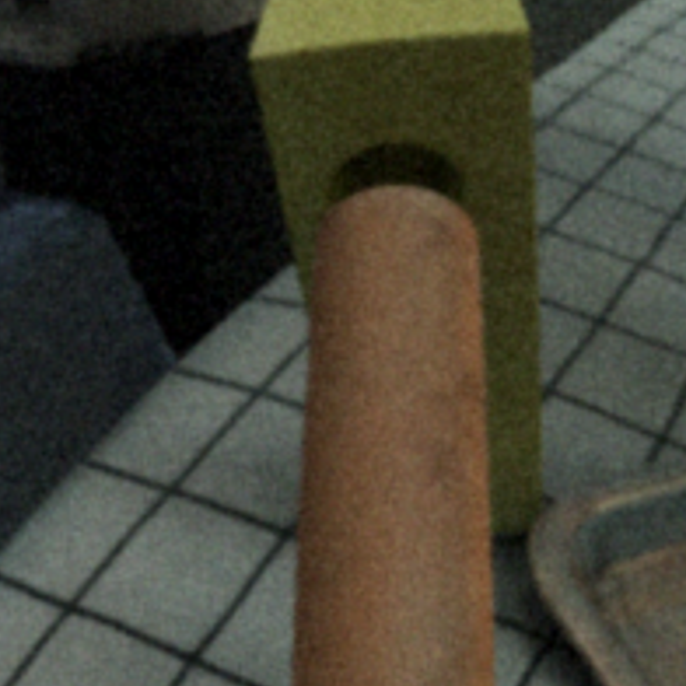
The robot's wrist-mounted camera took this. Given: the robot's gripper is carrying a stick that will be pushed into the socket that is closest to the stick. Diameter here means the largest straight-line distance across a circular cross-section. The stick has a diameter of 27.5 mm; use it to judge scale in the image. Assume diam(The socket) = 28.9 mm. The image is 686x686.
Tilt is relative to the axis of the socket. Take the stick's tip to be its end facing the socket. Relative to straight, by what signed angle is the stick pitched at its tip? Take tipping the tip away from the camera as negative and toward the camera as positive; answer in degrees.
+13°
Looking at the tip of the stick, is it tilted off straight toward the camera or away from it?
Toward
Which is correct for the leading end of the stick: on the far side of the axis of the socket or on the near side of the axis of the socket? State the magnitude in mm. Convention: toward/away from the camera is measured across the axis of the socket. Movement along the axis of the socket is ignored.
9.0 mm to the near side
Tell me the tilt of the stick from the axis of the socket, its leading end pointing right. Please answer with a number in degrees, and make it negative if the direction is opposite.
0
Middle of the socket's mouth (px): [396, 204]
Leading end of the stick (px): [396, 239]
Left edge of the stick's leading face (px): [315, 239]
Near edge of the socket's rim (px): [397, 142]
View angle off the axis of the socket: 29°
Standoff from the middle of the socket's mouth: 28.9 mm
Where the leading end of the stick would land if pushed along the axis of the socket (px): [397, 166]
